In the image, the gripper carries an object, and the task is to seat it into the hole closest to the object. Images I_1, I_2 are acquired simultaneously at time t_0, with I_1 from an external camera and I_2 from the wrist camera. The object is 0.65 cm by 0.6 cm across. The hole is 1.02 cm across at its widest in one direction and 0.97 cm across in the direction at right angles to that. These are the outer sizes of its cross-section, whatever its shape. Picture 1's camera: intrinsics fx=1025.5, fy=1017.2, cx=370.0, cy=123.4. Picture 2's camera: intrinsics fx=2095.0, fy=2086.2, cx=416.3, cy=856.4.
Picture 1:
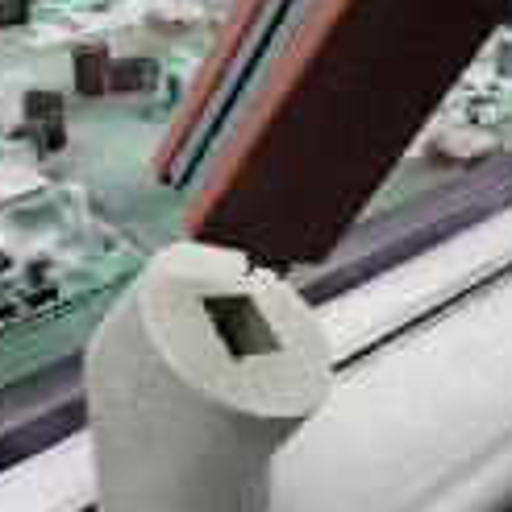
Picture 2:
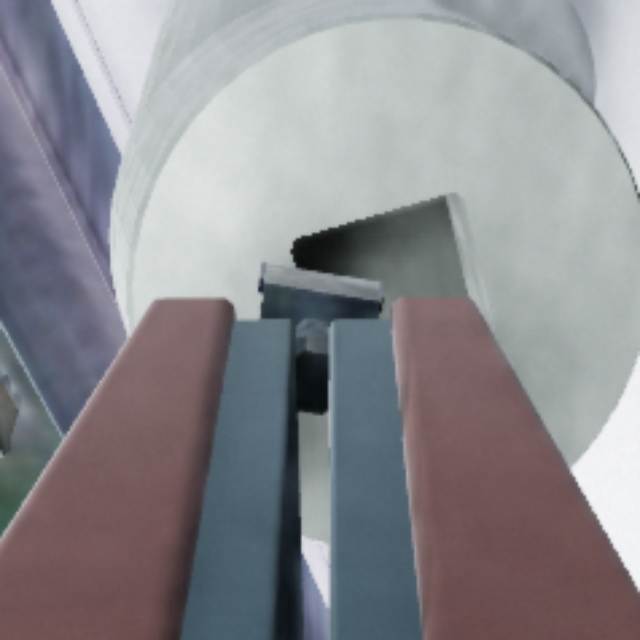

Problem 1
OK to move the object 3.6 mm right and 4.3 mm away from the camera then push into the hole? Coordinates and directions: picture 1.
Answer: No. That move goes the wrong way. Tilt the object's tail end 9.1° right and 3.5° towards the camera, pivoting on its leading end. Twist it 23.3° counterclockwise, as seen from its tail end. Move the object 3.6 mm right and 4.3 mm towards the camera. Then guide it straight in.

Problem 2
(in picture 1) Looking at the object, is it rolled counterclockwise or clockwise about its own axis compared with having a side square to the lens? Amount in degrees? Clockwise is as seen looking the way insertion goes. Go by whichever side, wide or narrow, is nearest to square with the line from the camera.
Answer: Hard to tell from this view: probably between 18.0° counterclockwise and 51.0° counterclockwise. A closer look or another angle would help.
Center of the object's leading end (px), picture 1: (257, 264)
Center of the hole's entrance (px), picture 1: (241, 324)
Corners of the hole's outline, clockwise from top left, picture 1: (198, 297), (250, 293), (284, 350), (232, 358)
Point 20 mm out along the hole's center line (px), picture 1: (325, 226)
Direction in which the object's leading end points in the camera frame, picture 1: [-0.47, 0.82, 0.34]
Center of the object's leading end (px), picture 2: (315, 319)
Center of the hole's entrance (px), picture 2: (396, 299)
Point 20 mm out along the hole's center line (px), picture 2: (471, 387)
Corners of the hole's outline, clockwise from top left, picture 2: (288, 240), (462, 189), (500, 355), (332, 405)
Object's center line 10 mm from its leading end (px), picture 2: (314, 379)
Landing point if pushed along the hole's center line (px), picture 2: (298, 295)
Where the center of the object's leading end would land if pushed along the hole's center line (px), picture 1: (233, 292)

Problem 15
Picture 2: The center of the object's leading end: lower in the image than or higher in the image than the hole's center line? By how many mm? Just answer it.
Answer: 0.5 mm higher

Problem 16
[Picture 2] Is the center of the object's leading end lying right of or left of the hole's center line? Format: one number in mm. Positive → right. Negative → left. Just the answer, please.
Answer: -5.6
